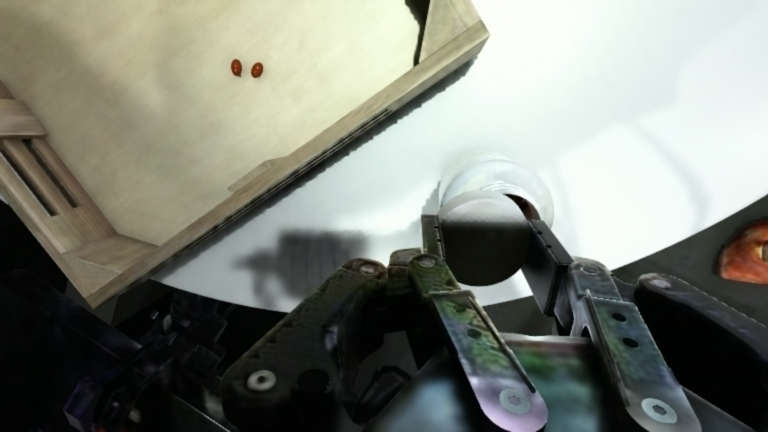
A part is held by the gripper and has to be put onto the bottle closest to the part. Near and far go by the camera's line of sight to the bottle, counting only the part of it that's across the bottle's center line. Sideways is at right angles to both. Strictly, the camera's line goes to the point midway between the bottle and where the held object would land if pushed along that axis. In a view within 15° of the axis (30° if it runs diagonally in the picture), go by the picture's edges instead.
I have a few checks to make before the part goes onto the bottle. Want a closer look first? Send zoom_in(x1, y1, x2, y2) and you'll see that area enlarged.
zoom_in(380, 150, 590, 360)
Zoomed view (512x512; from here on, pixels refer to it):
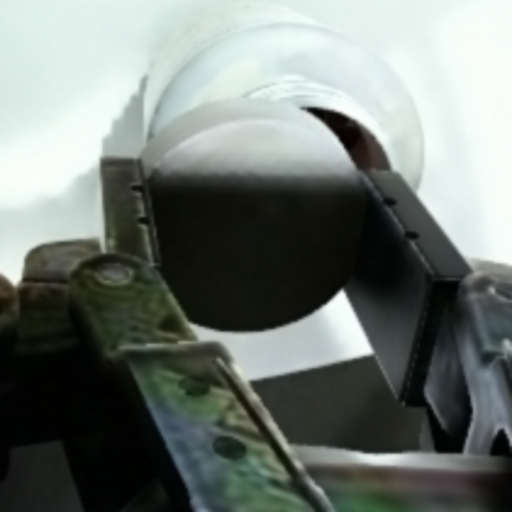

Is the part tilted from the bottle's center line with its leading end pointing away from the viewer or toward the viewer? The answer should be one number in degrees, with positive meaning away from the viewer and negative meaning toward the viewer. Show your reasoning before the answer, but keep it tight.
Leading end at (238, 204)
10 mm back along its center line: (248, 230)
If it were straight, that would be at (244, 220)
The difference has a component of 11.3 px away from the viewer
At about 5.85 px/mm, that's 11.3 / 5.85 = 1.9 mm
Its back end leans asin(1.9 / 10) = 11° that way, so its leading end points toward the viewer
Answer: -11

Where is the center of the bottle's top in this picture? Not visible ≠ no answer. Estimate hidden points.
(303, 191)

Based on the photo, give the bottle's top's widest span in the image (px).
198

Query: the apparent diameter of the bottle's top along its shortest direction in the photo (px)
183

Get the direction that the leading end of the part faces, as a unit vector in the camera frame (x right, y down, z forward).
[0.04, -0.40, 0.92]

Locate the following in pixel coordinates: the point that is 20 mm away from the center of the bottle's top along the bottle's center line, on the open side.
(324, 224)

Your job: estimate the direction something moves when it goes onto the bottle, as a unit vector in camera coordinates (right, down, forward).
[0.12, -0.23, 0.97]

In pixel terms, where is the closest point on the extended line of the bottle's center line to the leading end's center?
(310, 202)

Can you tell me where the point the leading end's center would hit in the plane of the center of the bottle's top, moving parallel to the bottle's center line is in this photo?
(234, 193)
